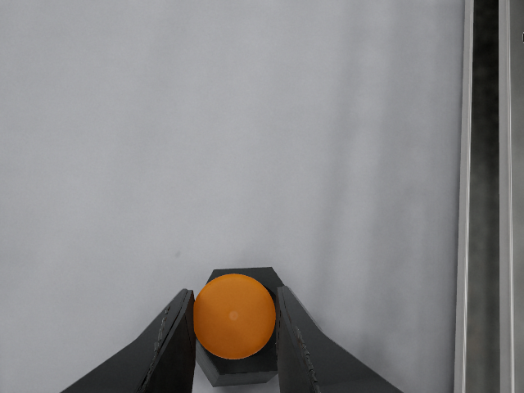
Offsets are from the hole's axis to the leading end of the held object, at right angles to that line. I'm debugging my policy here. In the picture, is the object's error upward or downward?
Downward
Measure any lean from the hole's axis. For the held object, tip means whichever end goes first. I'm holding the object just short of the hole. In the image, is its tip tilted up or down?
Up
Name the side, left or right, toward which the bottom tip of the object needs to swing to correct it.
left
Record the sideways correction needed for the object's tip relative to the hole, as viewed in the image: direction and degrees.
Left, 7.9°
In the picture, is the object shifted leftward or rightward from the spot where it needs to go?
It's shifted leftward.
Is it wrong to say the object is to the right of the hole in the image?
Yes
